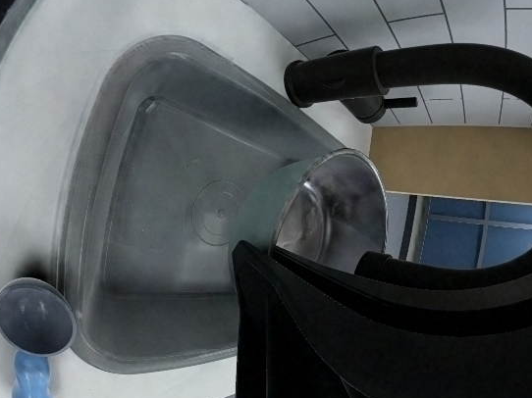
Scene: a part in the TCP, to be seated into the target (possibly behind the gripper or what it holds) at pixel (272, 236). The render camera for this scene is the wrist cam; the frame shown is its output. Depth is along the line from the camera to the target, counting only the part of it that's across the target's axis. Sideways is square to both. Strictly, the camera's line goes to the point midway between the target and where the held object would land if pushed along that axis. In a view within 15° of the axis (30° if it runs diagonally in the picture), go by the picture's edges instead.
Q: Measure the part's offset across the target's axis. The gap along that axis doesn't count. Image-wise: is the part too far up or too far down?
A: Too far down
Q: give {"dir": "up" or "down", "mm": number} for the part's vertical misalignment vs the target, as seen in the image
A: {"dir": "down", "mm": 1.0}
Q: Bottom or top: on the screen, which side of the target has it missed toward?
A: bottom
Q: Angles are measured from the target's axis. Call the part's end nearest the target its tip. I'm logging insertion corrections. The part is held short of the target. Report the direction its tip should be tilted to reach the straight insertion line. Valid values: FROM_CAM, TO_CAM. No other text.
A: TO_CAM
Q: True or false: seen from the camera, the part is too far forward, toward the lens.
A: False
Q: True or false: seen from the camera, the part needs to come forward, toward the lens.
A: True
